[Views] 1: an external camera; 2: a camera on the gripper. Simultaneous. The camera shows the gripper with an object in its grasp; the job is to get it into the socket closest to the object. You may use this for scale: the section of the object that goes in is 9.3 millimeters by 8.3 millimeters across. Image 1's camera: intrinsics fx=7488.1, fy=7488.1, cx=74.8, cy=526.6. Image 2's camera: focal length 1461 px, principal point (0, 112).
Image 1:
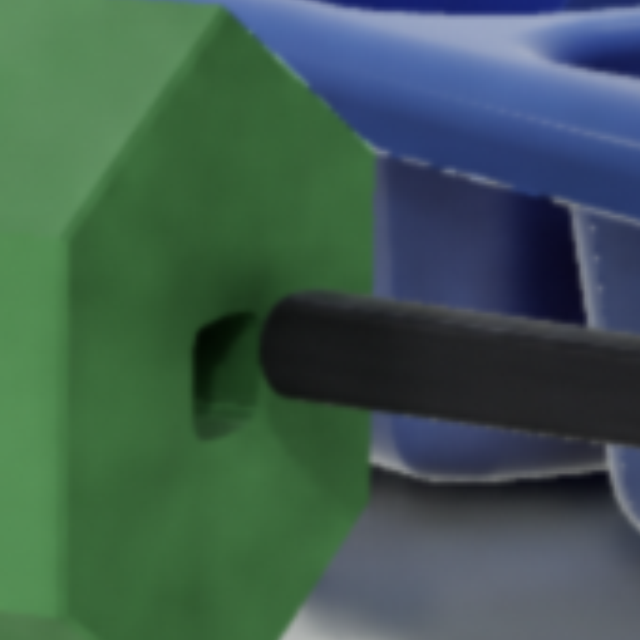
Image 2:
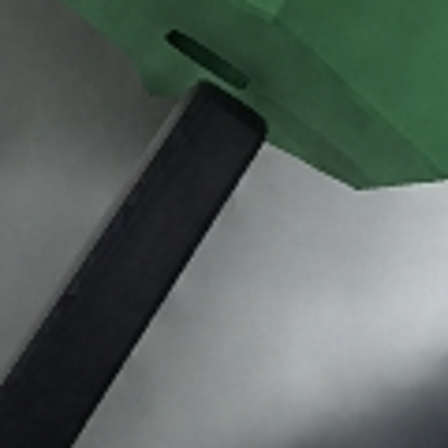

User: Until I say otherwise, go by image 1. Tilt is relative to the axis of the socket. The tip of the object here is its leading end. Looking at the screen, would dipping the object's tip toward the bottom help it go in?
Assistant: Yes
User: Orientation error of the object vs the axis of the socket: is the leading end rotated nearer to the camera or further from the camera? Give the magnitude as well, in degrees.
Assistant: Nearer, 1°
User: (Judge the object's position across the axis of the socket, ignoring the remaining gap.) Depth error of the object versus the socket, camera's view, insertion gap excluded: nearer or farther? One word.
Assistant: farther
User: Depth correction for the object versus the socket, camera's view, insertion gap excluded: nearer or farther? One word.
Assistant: nearer
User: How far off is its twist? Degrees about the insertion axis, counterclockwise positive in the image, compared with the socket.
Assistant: -6
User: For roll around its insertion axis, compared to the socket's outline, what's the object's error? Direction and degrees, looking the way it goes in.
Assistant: Clockwise 6°
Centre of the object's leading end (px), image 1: (279, 339)
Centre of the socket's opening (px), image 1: (225, 375)
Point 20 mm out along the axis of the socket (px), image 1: (463, 402)
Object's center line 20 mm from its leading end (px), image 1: (517, 375)
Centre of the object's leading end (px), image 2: (236, 98)
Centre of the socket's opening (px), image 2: (208, 60)
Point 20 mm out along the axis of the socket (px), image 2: (104, 218)
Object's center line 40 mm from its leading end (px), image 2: (23, 423)
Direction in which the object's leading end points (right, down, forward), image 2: [0.55, -0.83, 0.06]
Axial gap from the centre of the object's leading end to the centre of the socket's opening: 2.2 mm
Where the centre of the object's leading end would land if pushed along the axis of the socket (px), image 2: (247, 81)
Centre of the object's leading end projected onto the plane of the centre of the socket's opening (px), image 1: (253, 336)
